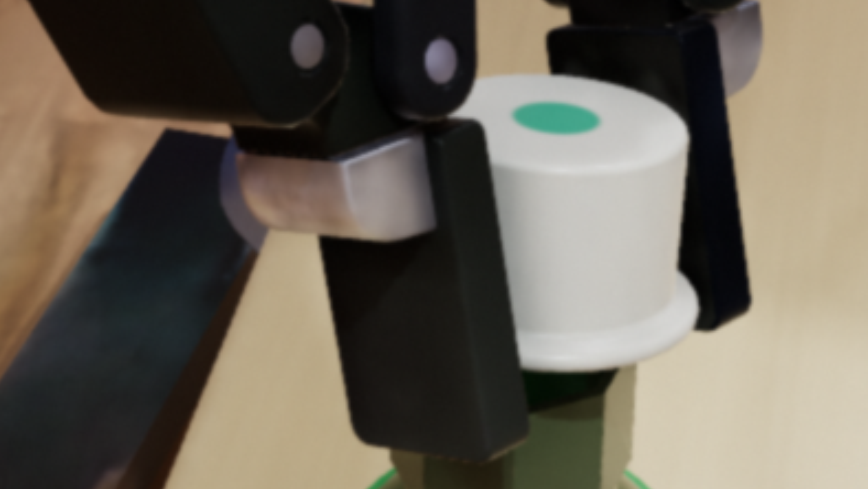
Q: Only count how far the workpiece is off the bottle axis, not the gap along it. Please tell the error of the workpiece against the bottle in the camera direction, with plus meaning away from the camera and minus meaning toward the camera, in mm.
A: -2.3 mm
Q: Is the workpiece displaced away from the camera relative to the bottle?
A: No
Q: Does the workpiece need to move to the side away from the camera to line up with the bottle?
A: Yes
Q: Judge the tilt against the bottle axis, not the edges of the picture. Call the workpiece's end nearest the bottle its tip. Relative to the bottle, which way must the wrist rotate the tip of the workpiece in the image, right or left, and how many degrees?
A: Right, 3 degrees
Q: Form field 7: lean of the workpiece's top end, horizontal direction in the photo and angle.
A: Right, 3°
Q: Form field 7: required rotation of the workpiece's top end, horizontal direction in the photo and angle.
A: Left, 3°
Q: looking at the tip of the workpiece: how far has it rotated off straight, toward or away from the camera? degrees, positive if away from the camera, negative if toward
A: -14°
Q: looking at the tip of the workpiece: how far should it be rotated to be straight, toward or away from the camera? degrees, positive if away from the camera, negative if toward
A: +14°
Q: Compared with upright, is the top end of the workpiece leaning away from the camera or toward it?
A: away
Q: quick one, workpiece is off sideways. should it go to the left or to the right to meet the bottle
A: to the left
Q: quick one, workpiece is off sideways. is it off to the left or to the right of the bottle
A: to the right
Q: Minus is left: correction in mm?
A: -3.3 mm
